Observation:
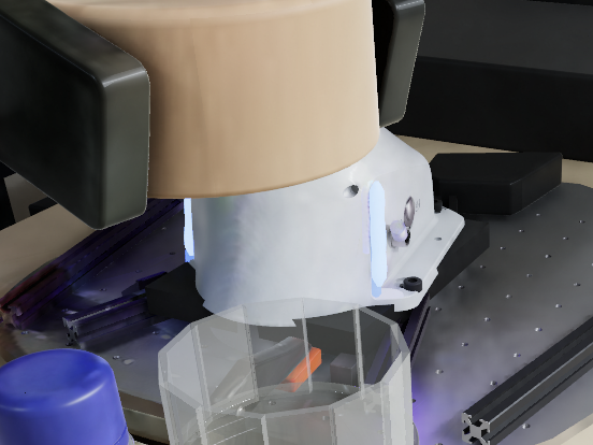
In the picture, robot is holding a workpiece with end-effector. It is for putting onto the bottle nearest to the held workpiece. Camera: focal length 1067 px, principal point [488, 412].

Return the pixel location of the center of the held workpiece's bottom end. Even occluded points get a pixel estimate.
[220, 144]

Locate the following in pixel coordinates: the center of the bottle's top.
[284, 351]

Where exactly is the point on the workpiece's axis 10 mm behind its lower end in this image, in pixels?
[210, 75]

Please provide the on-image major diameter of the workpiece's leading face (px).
328

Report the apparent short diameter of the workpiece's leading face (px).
97

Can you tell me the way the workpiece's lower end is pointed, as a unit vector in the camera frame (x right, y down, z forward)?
[0.01, 0.85, 0.52]

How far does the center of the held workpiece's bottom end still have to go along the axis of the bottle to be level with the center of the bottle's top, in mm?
33.9 mm

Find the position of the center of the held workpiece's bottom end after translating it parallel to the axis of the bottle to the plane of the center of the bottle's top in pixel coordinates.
[248, 348]

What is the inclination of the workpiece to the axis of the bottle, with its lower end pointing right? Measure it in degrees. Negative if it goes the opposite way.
0

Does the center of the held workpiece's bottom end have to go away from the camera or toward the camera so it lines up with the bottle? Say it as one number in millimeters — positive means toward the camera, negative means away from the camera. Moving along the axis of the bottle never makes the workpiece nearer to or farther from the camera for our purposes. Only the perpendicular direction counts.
2.4

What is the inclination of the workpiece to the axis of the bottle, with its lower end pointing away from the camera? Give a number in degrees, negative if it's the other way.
-1

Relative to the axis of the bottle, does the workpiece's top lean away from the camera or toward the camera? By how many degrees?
1 degree away
